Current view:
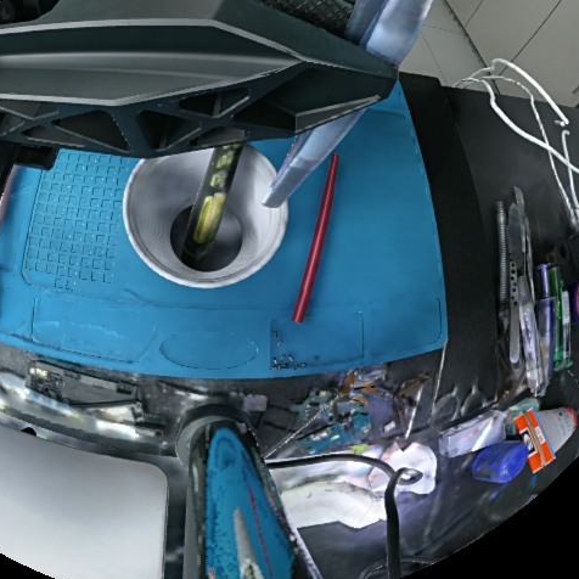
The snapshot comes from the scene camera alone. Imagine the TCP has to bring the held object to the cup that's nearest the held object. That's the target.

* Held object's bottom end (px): (270, 206)
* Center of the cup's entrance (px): (205, 202)
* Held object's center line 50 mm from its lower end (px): (306, 151)
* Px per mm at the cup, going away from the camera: 2.3
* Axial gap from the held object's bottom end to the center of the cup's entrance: 1.6 mm
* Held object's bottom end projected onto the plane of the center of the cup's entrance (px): (270, 207)
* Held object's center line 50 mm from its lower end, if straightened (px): (303, 150)

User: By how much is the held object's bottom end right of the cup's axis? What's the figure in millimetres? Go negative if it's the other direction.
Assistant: 26.3

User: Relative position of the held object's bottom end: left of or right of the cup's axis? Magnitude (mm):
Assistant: Right, 26.3 mm

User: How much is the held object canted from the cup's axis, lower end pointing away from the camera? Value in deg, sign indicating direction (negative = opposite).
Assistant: 0.1

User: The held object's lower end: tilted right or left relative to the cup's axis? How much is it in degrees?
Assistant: Left, 1.0°

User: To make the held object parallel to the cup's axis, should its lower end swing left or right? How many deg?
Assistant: Right, 1.0°
